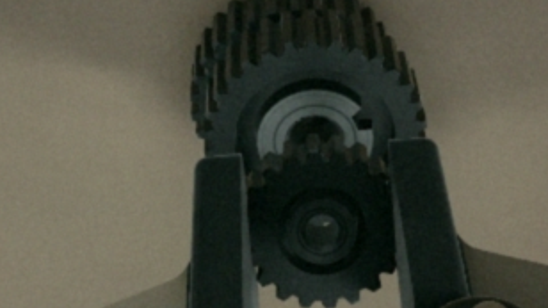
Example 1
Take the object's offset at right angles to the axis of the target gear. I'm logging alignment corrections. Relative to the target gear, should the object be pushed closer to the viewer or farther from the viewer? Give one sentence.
It should be pushed closer to the viewer.
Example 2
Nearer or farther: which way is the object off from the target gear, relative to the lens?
Farther
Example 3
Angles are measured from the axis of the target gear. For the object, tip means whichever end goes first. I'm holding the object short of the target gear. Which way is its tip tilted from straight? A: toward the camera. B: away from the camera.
B
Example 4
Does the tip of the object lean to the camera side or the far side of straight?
It leans to the far side, by 17°.
